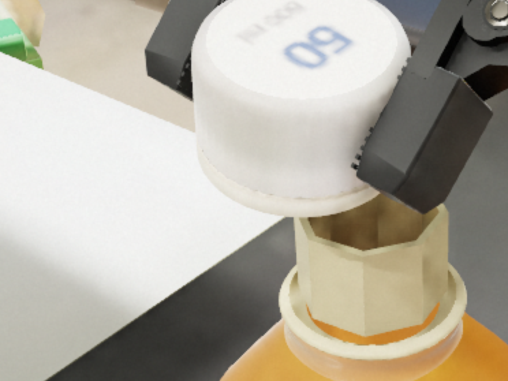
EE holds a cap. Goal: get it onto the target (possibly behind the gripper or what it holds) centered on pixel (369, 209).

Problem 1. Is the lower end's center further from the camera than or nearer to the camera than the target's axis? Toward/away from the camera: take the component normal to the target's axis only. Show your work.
Lower end at (301, 144), target at (369, 209)
Gap along the axis ≈ 20.4 mm
Pushed straight on, it lands at (307, 250)
Its miss has a component of 38.4 px nearer to the camera
Scale that way ≈ 3.52 px/mm
Offset = 38.4 / 3.52 = 10.9 mm
Answer: Nearer

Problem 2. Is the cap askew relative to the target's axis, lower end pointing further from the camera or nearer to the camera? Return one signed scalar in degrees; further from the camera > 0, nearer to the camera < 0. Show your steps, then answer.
If it were straight, the cap would be seen about 58° from end-on
It's seen about 48° from end-on
Its rear end leans 58 - 48 = 10° nearer to the camera, so its lower end points further from the camera
Answer: 10

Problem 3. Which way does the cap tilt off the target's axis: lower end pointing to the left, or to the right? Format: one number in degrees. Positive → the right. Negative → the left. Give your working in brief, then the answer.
Lower end at (301, 144)
20 mm back along its center line: (301, 42)
If it were straight, that would be at (294, 29)
The difference has a component of 7.5 px to the right
At about 6.83 px/mm, that's 7.5 / 6.83 = 1.1 mm
Its rear end leans asin(1.1 / 20) = 3° that way, so its lower end points to the left
Answer: -3
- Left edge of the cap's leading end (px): (196, 144)
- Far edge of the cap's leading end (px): (301, 79)
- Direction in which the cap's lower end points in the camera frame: [-0.02, 0.76, 0.64]
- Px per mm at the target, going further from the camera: 3.4
